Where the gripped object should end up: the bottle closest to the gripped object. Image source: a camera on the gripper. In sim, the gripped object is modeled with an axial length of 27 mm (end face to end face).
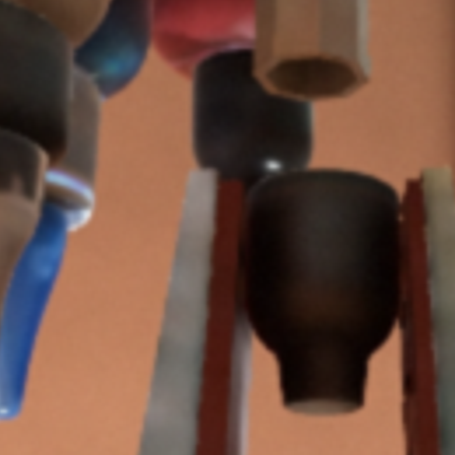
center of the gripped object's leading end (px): (323, 198)
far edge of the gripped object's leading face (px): (323, 226)
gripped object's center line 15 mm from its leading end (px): (323, 311)
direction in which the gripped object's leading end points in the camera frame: [-0.02, -0.94, 0.33]
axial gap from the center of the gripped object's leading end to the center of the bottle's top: 16.2 mm
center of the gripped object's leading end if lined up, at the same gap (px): (311, 195)
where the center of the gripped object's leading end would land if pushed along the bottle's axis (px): (323, 81)
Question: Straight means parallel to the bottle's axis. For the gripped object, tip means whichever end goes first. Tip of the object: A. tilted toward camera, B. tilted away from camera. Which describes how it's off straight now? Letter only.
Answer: B
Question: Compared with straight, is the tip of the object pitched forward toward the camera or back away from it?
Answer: The tip is pitched back away from the camera.
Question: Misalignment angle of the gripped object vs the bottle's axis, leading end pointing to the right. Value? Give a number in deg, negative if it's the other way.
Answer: 0
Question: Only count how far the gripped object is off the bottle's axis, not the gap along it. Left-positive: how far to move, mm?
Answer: 1.5 mm
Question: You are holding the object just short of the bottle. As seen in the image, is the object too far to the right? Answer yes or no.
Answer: Yes
